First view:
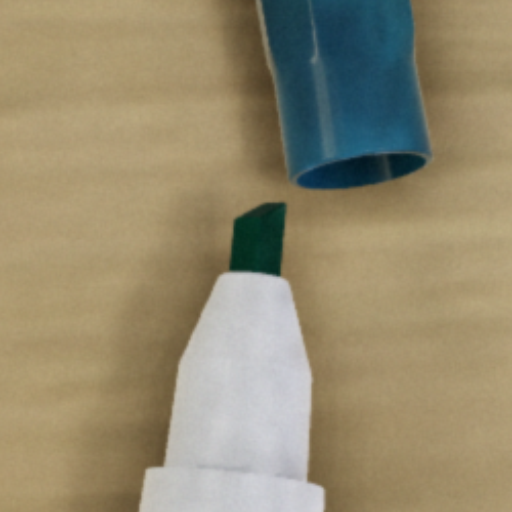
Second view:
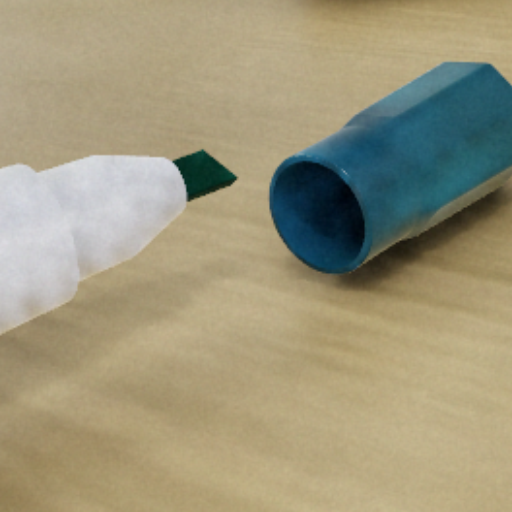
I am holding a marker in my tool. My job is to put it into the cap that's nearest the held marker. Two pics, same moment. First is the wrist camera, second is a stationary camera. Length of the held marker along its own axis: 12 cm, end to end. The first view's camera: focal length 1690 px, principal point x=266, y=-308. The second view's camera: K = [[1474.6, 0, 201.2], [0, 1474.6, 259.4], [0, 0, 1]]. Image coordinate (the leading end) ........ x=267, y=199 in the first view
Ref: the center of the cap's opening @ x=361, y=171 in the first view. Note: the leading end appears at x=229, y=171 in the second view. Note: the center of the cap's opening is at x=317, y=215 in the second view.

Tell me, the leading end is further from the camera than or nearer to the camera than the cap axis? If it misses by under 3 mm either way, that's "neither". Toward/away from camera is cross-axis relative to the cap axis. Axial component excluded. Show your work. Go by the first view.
The first view: leading end at x=267, y=199, cap at x=361, y=171
The second view: leading end at x=229, y=171, cap at x=317, y=215
Let g be the gap along the axis, d the offset away from the first view's camera, and s the offset to the right in the first view
s ≈ -9.4 mm
In the first view it looks 1.1 mm out along the axis: 0.98 g + 0.22 d + 0.01 s = 1.1
In the second view it looks -9.6 mm across the axis (down is positive): 0.92 d + 0.4 s = -9.6
Solving: g = 2.6 mm, d = -6.3 mm
Answer: nearer
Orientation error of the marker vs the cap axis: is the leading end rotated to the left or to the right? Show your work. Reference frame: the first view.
Leading end at x=267, y=199
20 mm back along its center line: x=245, y=425
If it were straight, that would be at x=298, y=424
The difference has a component of 52.2 px to the left
At about 11.2 px/mm, that's 52.2 / 11.2 = 4.7 mm
Its back end leans asin(4.7 / 20) = 14° that way, so its leading end points to the right
Answer: right
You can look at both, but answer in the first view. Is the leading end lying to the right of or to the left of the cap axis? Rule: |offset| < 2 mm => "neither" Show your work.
Leading end at x=267, y=199, cap at x=361, y=171
Gap along the axis ≈ 2.6 mm
Pushed straight in, it lands at x=263, y=172
Its miss has a component of 96.9 px to the left
Scale that way ≈ 10.26 px/mm
Offset = 96.9 / 10.26 = 9.4 mm
Answer: left
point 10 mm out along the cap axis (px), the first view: x=378, y=275
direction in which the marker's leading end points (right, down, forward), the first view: [0.10, -0.86, 0.49]
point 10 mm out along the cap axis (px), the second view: x=261, y=249
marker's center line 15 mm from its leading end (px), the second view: x=118, y=213
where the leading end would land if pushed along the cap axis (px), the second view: x=243, y=163
